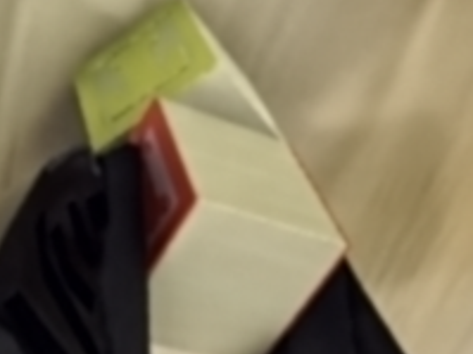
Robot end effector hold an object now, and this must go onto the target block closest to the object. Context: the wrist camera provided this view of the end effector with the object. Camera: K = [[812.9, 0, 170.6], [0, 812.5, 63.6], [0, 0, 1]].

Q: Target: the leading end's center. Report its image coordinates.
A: (186, 179)
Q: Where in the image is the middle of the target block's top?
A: (198, 154)
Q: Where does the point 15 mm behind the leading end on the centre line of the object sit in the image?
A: (207, 232)
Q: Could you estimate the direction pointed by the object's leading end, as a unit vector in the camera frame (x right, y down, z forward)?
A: [-0.22, -0.49, 0.84]
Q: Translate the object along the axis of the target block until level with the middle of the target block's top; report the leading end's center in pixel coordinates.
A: (179, 160)
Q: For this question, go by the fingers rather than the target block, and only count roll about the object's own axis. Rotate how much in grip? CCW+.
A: -7.8°
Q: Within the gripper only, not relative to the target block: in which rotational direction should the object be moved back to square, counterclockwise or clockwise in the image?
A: Clockwise
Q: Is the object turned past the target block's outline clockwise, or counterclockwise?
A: counterclockwise
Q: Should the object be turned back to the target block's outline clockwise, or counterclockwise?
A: clockwise
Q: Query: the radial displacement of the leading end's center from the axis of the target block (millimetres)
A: 3.9
